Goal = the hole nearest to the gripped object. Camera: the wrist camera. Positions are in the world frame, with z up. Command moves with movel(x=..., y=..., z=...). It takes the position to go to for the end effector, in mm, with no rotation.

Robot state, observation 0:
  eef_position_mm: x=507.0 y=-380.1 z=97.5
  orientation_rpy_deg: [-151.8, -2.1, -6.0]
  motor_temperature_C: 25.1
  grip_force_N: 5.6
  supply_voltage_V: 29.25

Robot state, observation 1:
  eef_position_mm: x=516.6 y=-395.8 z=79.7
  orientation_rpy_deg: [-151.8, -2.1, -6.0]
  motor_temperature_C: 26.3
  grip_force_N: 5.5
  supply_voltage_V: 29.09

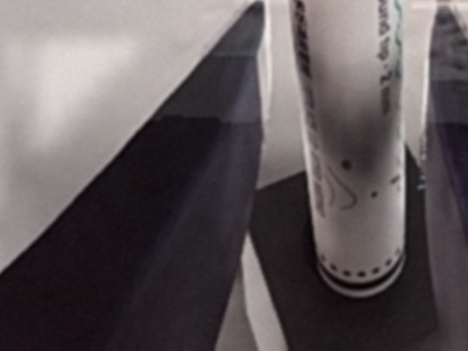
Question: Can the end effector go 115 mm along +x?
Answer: movel(x=631.6, y=-395.8, z=79.7)
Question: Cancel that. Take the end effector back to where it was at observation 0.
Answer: movel(x=507.0, y=-380.1, z=97.5)
